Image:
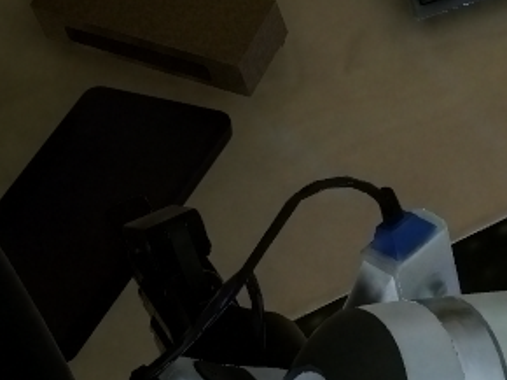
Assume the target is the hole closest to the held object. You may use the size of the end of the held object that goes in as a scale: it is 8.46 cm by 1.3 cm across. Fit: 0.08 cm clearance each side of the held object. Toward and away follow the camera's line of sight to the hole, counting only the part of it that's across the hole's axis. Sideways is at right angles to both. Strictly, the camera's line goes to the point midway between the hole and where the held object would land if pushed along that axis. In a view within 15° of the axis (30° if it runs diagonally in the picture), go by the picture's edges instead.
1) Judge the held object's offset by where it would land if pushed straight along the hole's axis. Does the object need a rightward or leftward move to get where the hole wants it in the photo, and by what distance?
Leftward, 25.1 mm
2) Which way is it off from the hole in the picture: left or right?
Right
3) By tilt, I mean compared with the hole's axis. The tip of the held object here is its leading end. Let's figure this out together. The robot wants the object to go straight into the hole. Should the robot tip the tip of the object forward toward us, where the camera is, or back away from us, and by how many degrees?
Forward toward us, 15 degrees.
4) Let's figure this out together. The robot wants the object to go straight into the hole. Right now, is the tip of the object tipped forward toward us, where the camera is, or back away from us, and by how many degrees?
Back away from us, 15 degrees.
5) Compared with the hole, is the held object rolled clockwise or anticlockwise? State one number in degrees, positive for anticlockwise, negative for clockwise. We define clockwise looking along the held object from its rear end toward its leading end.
1
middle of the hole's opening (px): (137,53)
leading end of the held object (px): (164,104)
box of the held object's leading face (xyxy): [99, 84, 230, 125]
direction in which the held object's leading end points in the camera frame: [0.38, -0.60, 0.70]
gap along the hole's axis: 18.0 mm
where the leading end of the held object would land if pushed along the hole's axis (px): (180,77)
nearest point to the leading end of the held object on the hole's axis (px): (120,80)
